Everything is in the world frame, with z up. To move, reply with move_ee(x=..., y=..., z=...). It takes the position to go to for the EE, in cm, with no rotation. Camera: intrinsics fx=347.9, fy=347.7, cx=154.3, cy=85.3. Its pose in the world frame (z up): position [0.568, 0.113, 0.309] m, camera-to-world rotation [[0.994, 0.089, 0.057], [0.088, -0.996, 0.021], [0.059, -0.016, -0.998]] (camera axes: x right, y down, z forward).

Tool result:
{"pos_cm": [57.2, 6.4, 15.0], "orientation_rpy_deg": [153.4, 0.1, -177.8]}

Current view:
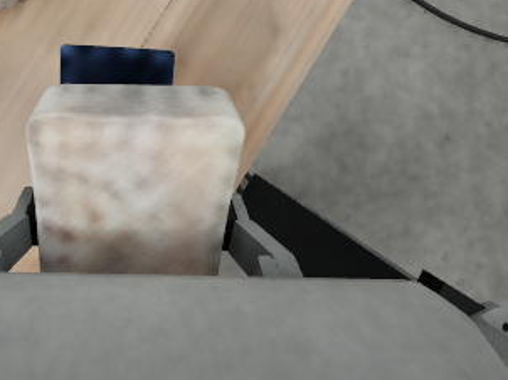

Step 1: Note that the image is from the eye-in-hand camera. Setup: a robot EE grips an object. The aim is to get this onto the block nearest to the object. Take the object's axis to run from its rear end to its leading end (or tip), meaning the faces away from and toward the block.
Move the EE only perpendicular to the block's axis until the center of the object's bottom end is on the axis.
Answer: move_ee(x=56.1, y=7.3, z=15.0)
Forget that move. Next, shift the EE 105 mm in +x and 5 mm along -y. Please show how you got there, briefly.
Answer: Now at [57.2, 6.4, 15.0]
Move by [10.5, -0.5, 0.0]
x: 57.2 + 10.5 = 67.7
y: 6.4 - 0.5 = 5.9
z: 15.0 + 0.0 = 15.0
So: move_ee(x=67.7, y=5.9, z=15.0)
